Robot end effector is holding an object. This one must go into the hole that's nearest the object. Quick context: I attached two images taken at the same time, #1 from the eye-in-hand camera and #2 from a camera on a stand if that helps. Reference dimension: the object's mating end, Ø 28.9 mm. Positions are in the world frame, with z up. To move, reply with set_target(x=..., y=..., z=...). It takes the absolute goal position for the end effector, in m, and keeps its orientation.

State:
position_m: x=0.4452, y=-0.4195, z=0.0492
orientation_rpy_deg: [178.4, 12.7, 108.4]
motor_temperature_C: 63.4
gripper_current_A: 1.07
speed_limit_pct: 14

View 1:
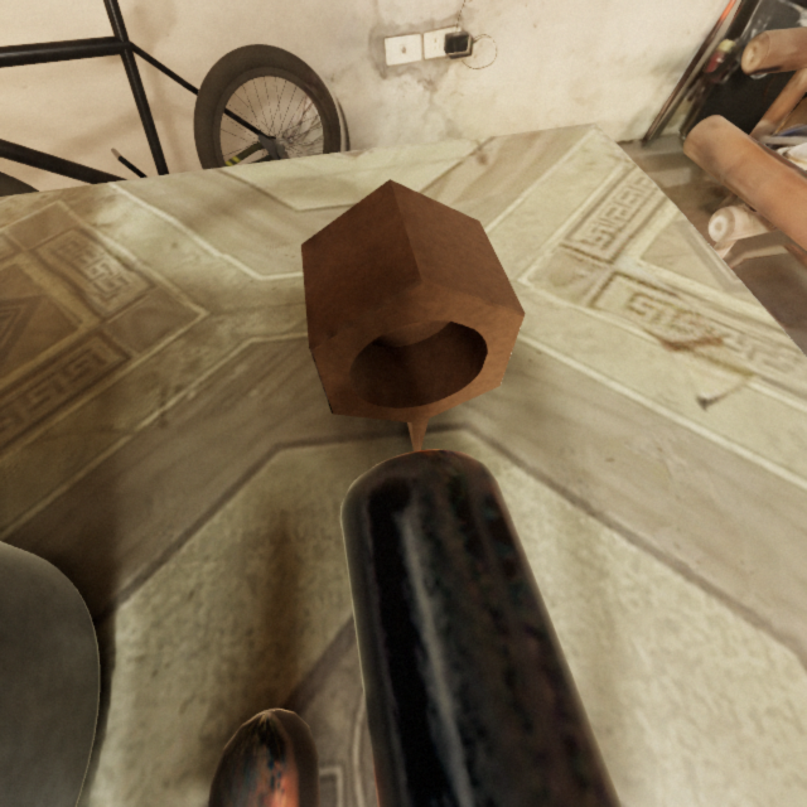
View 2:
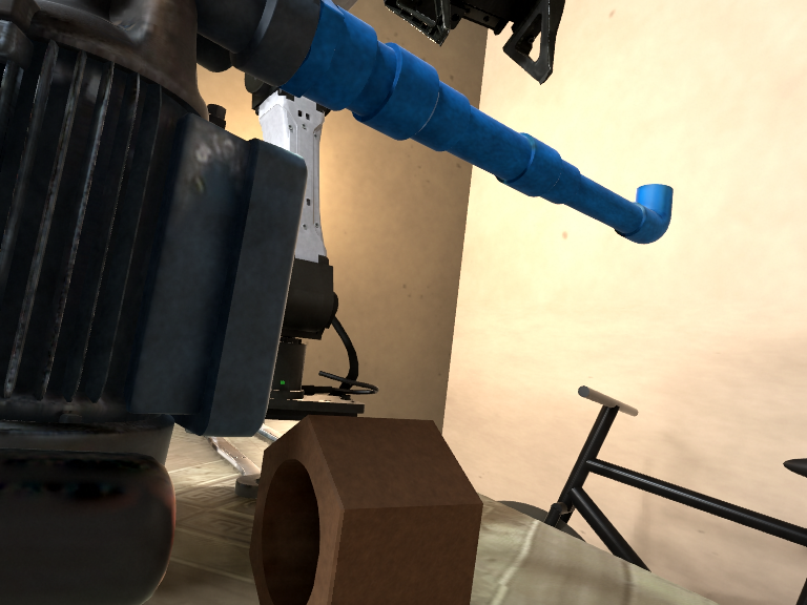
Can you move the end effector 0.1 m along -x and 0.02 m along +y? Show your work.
Now at x=0.4452, y=-0.4195, z=0.0492
Move by x=-0.1000, y=0.0200, z=0.0000
x: 0.4452 - 0.1000 = 0.3452
y: -0.4195 + 0.0200 = -0.3995
z: 0.0492 + 0.0000 = 0.0492
So: set_target(x=0.3452, y=-0.3995, z=0.0492)
